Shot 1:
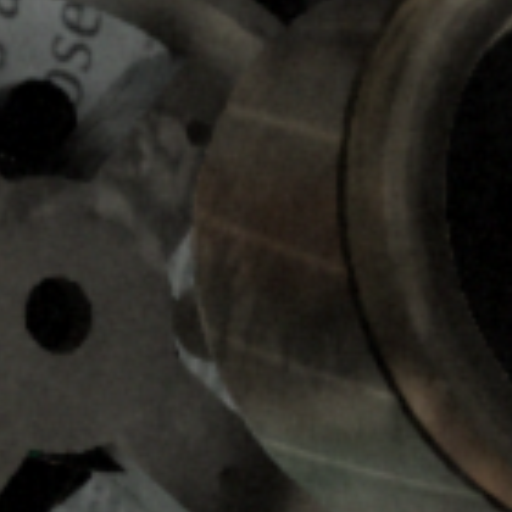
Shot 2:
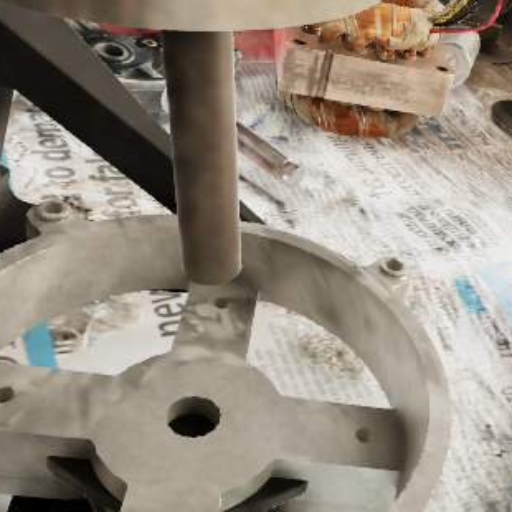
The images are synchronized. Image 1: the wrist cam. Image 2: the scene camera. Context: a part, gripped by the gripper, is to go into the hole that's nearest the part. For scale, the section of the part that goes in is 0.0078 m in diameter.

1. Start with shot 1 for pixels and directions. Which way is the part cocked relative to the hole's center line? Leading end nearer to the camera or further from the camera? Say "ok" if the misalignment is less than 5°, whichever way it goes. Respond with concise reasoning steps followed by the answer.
Leading end at [209, 322]
30 mm back along its center line: [370, 288]
If it were straight, that would be at [407, 328]
The difference has a component of 33.4 px nearer to the camera
At about 9.59 px/mm, that's 33.4 / 9.59 = 3.5 mm
Its rear end leans asin(3.5 / 30) = 7° that way, so its leading end points further from the camera
So: further
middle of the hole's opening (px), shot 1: [58, 314]
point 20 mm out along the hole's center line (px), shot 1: [155, 321]
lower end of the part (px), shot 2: [212, 267]
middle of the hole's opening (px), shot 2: [193, 416]
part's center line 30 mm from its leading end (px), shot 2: [199, 60]
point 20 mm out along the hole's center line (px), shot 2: [207, 324]
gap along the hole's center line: 30.5 mm
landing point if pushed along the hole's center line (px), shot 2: [191, 416]
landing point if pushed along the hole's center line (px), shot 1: [56, 312]
